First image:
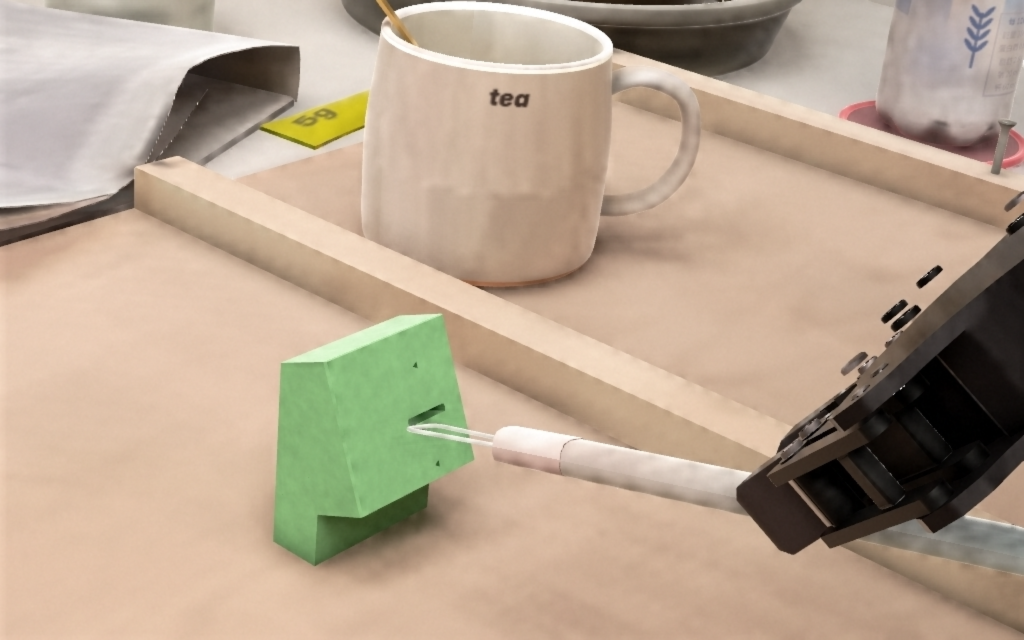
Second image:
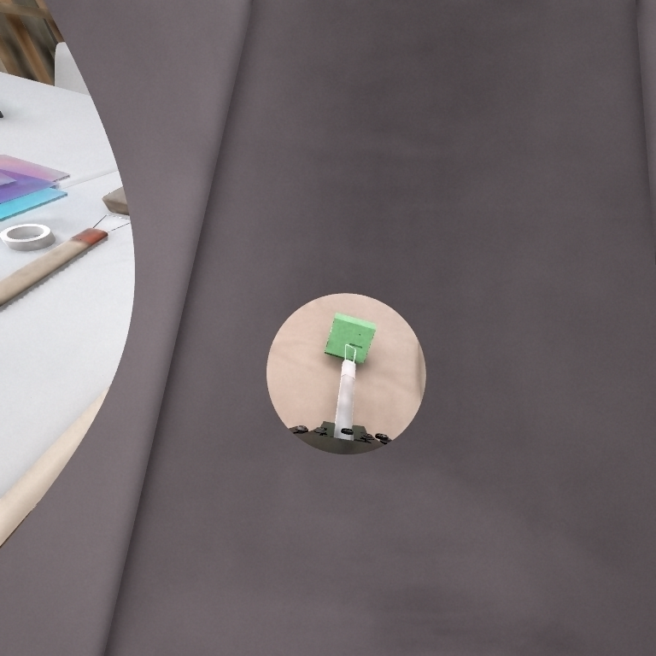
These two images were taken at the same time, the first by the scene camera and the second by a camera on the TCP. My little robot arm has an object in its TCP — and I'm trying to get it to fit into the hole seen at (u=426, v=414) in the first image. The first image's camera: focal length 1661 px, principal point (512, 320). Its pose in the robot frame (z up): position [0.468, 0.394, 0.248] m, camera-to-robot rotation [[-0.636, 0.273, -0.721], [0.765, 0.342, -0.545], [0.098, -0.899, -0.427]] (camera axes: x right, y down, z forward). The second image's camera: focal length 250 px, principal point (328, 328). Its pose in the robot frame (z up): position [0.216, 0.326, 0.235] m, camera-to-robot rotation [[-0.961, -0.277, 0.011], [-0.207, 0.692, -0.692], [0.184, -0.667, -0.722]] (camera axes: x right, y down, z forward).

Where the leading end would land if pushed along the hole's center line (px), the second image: (350, 345)
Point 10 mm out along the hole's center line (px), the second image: (355, 350)
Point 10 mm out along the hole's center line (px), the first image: (455, 415)
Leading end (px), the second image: (350, 346)
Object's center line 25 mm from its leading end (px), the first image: (496, 442)
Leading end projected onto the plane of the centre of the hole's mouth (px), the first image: (414, 426)

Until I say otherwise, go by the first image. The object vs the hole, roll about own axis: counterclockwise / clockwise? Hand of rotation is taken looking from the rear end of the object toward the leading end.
Clockwise

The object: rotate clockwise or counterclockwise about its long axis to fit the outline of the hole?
Counterclockwise
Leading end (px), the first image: (418, 426)

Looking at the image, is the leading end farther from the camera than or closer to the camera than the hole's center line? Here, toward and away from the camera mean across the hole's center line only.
Closer

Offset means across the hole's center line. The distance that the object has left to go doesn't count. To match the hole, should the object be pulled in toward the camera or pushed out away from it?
Pushed out
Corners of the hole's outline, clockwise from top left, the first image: (407, 419), (444, 402), (445, 410), (409, 427)

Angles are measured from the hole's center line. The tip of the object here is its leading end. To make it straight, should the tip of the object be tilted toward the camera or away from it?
The tip should be tilted 5° away from the camera.

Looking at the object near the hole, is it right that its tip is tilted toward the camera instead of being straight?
Yes

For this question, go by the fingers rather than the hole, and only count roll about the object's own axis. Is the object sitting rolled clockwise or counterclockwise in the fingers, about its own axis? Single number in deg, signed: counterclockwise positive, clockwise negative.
-25
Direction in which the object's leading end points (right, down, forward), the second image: [0.13, -0.53, 0.84]
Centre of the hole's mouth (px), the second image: (355, 345)
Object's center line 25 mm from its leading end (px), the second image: (349, 362)
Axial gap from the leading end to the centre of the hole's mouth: 1 mm

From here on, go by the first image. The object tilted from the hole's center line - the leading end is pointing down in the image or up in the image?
Up

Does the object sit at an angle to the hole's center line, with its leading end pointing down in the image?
No
